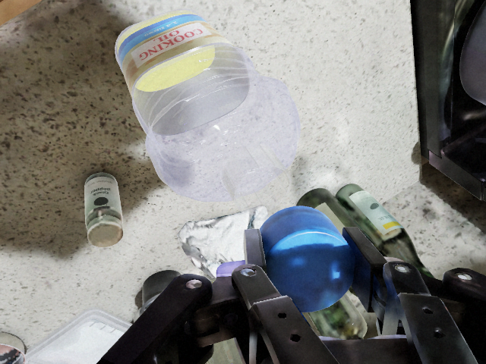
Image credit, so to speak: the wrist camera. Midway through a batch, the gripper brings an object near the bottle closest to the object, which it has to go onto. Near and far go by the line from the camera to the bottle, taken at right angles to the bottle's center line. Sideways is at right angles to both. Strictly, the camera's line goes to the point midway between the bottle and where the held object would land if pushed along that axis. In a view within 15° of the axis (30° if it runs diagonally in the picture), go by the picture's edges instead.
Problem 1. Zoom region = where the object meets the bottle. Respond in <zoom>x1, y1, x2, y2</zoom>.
<zoom>220, 100, 410, 290</zoom>
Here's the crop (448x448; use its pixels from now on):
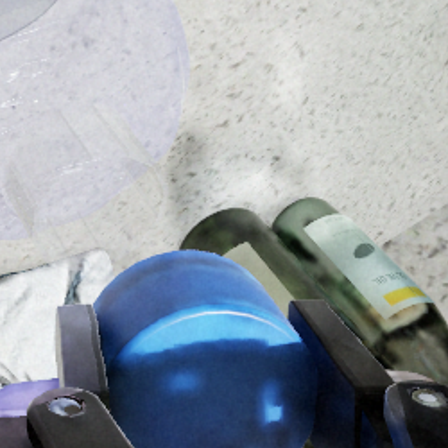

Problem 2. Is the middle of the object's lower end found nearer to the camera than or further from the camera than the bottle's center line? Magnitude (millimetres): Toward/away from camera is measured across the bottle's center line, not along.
further, 5 mm

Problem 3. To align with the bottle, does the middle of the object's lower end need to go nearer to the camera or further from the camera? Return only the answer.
nearer

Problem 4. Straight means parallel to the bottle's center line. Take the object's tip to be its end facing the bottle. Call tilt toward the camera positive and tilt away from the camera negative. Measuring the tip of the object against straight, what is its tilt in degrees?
-25°

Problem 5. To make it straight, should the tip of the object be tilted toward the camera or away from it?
The tip should be tilted 25° toward the camera.

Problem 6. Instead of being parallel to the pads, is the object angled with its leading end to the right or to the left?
left

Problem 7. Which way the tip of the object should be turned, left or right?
It should be turned to the left.

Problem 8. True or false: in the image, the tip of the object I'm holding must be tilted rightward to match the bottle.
False
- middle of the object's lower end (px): (178, 338)
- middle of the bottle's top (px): (101, 214)
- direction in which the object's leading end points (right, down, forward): [-0.07, -0.33, 0.94]
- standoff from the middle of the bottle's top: 38 mm
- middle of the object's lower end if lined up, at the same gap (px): (173, 324)
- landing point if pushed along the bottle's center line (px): (106, 229)
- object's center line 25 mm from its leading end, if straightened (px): (239, 432)
